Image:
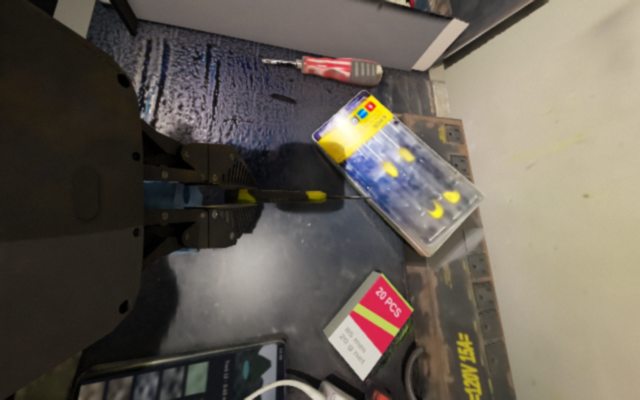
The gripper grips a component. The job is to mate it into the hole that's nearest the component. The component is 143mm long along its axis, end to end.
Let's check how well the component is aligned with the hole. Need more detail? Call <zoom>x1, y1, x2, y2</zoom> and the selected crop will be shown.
<zoom>170, 110, 320, 260</zoom>
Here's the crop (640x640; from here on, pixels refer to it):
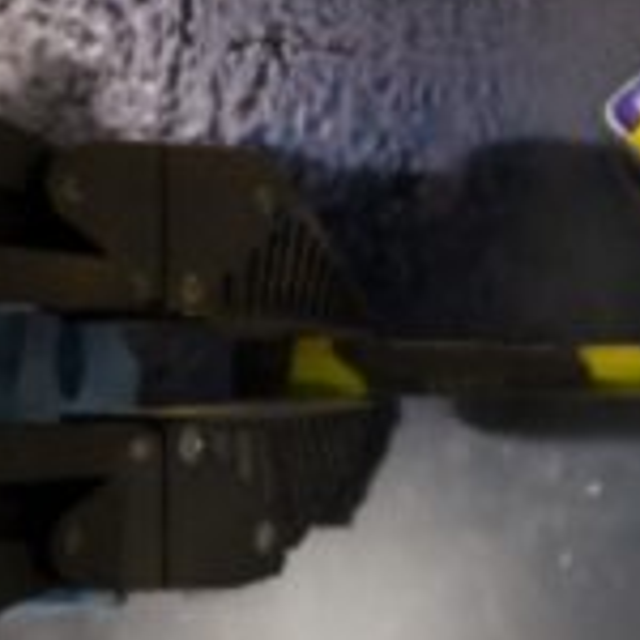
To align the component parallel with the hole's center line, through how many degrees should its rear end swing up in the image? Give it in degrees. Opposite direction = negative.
0.1
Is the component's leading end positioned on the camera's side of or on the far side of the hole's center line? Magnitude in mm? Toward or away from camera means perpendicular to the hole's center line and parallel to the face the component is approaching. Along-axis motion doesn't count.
Hard to tell from this view: somewhere between 2 mm to the camera's side and 9 mm to the far side. I'd look again from closer, or from another side.
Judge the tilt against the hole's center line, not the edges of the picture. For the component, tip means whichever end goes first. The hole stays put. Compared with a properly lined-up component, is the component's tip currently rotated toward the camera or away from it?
The tip is rotated 6.6° away from the camera.
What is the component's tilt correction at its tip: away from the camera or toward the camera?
The tip needs 6.6° toward the camera.
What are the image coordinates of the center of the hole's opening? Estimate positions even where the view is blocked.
(70, 359)
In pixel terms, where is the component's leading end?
(240, 369)
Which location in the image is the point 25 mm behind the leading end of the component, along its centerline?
(357, 370)
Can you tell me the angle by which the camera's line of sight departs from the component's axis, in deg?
74.2
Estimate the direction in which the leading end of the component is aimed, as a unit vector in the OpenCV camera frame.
[-0.99, -0.01, -0.14]
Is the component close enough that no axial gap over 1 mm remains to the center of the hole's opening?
No
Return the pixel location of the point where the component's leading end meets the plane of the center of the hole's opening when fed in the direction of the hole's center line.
(76, 368)
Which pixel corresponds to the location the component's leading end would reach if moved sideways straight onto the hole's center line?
(237, 361)
